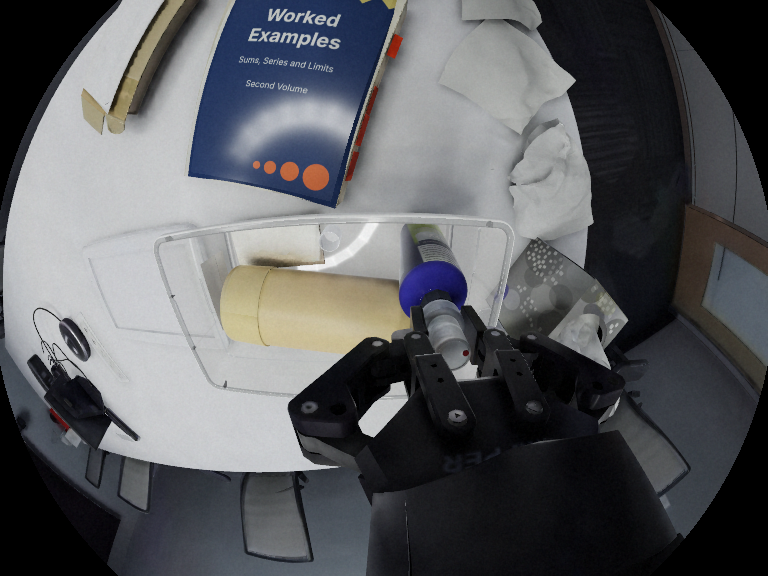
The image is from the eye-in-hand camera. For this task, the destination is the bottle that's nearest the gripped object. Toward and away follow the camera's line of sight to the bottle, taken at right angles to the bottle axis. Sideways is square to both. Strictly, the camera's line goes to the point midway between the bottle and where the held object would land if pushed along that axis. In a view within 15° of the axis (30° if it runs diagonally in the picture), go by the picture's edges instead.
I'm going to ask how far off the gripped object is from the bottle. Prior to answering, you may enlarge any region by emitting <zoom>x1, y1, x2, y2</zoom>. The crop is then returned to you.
<zoom>370, 270, 500, 400</zoom>
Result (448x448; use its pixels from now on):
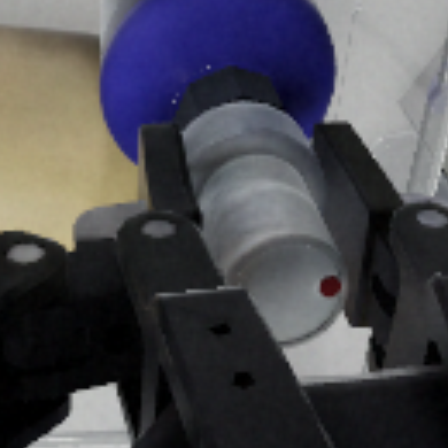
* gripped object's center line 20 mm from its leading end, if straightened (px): (263, 238)
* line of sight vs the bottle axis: 36°
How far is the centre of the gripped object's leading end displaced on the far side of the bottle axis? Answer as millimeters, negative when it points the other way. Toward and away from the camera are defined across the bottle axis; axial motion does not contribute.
1.9
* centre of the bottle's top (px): (240, 147)
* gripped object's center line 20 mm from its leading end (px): (261, 215)
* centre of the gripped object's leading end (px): (240, 171)
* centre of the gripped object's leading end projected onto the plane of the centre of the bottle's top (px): (235, 157)
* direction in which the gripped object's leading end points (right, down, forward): [0.02, -0.25, 0.97]
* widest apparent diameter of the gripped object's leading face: 148 px
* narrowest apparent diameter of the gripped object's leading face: 134 px
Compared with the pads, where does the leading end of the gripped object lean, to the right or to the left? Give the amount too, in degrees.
0°
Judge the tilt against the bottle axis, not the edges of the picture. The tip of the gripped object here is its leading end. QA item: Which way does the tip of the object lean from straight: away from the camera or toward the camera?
The tip leans 14° away from the camera.
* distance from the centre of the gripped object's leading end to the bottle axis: 2.5 mm
